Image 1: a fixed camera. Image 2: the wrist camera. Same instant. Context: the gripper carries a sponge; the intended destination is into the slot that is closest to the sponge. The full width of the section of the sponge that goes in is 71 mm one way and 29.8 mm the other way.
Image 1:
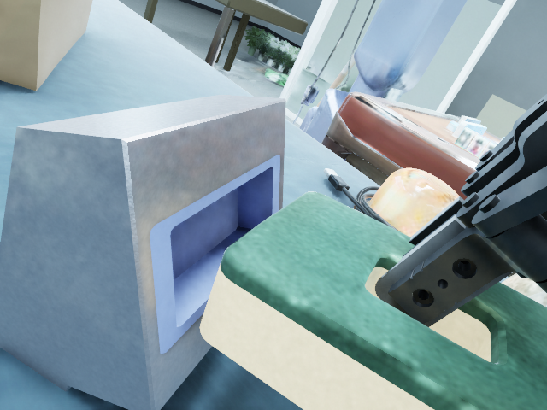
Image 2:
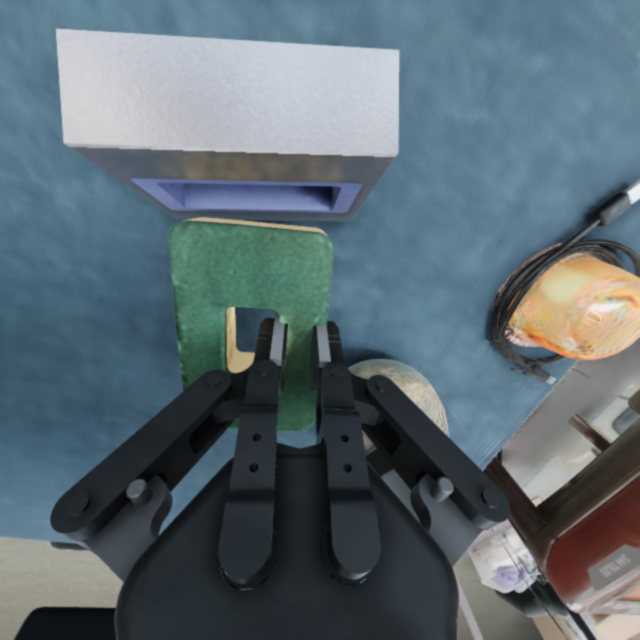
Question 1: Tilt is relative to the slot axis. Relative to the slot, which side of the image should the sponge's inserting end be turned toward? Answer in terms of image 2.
Left

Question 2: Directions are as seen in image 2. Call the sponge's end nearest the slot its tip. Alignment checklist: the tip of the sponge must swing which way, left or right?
left

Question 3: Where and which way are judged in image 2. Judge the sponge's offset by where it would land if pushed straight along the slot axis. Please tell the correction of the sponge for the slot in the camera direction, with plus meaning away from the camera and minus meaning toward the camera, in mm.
-3.4 mm

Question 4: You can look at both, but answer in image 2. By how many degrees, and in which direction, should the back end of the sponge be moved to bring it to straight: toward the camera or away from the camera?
18°, toward the camera
